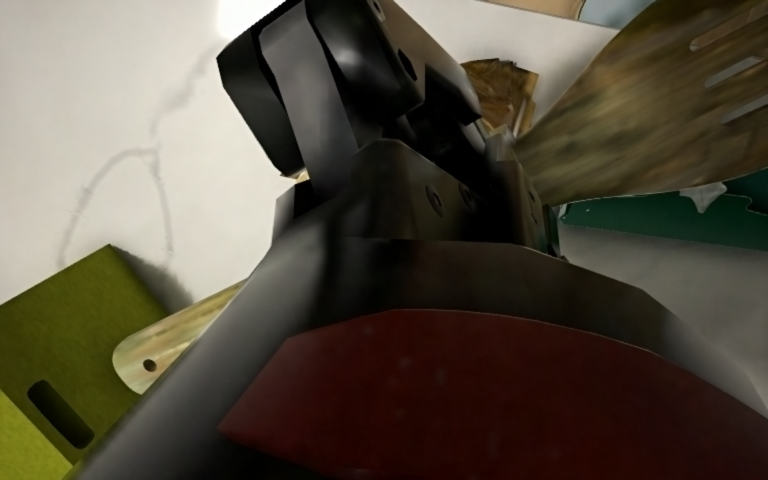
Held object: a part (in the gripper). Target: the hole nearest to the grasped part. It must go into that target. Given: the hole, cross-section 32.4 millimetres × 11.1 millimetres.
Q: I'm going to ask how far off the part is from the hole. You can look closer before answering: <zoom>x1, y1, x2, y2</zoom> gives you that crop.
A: <zoom>0, 200, 280, 480</zoom>
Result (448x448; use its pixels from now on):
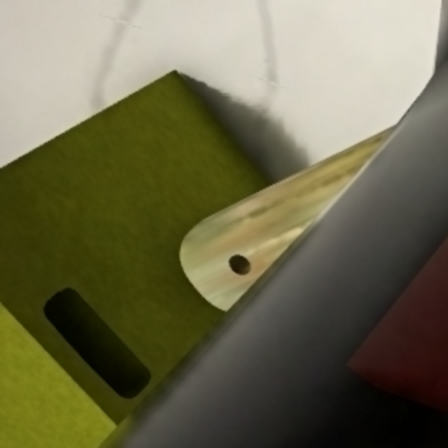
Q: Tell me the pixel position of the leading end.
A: [198, 281]
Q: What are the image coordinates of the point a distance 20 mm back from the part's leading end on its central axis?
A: [252, 255]
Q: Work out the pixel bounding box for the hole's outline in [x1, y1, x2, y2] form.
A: [43, 289, 151, 397]
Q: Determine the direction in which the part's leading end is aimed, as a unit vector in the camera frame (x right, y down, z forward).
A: [-0.85, 0.43, 0.31]
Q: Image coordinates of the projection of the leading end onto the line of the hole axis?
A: [138, 318]
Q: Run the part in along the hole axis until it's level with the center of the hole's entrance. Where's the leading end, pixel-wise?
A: [160, 306]
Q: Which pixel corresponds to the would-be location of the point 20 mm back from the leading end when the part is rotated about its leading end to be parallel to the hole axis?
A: [250, 249]
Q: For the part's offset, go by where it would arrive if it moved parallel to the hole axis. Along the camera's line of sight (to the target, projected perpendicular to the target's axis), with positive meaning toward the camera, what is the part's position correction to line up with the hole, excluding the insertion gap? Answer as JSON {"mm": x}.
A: {"mm": 22}
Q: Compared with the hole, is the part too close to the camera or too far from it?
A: Too far
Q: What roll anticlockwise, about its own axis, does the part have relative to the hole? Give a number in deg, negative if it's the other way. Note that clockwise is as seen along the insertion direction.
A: 0.6
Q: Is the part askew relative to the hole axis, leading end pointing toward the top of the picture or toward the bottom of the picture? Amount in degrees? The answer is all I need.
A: 4.7° up
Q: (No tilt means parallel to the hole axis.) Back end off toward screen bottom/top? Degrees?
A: Toward screen bottom, 4.7°
